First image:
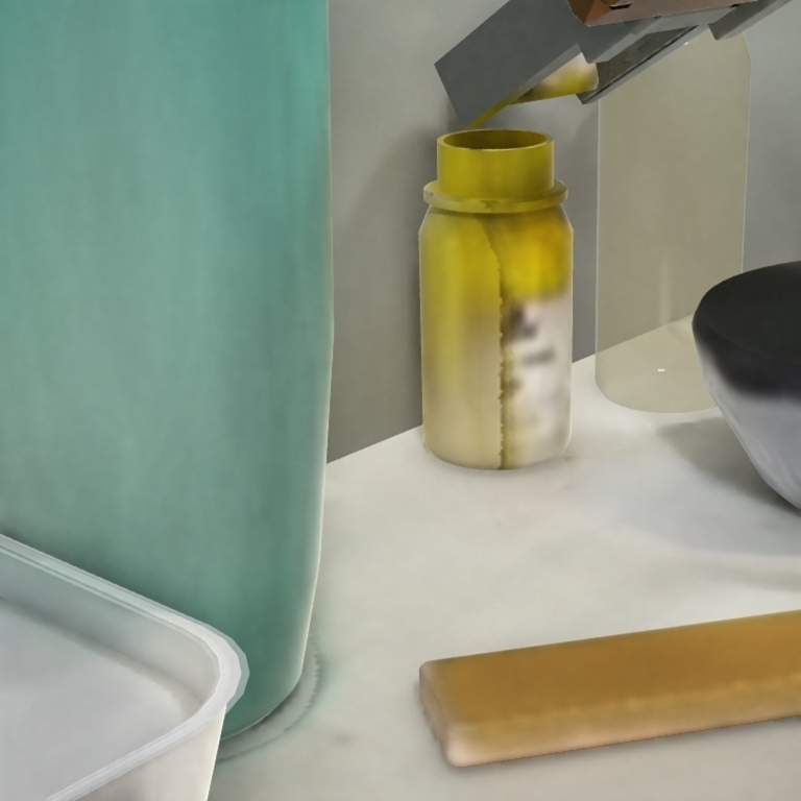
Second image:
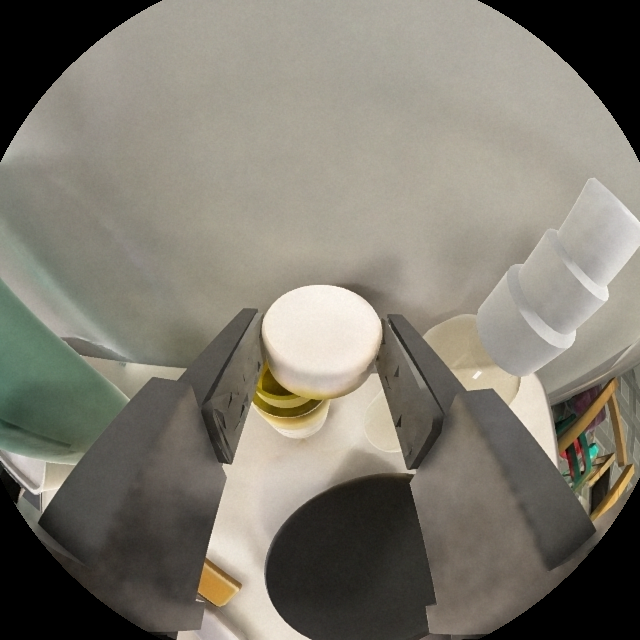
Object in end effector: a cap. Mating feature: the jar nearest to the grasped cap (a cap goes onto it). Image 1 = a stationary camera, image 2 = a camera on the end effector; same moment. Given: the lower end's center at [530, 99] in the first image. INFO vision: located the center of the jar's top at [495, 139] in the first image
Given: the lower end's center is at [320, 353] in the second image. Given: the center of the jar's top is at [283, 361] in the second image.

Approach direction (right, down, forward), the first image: [0.03, 0.94, 0.34]
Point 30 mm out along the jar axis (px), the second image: [268, 305]
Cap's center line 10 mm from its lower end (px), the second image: [322, 330]
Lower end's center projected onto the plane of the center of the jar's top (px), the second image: [320, 363]
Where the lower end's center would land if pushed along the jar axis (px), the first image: [530, 131]
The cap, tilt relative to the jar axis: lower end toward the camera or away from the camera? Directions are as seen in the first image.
Toward
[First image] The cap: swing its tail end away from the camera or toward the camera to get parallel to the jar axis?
Toward
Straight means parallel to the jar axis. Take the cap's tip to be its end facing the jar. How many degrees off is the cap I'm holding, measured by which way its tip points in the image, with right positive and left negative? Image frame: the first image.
8°
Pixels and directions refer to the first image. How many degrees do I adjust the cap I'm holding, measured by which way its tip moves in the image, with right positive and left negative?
-8°
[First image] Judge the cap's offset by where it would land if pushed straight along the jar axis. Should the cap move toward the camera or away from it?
toward
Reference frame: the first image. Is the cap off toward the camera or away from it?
away
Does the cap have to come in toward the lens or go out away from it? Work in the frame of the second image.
out
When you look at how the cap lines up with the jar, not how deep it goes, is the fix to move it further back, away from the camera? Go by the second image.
Yes
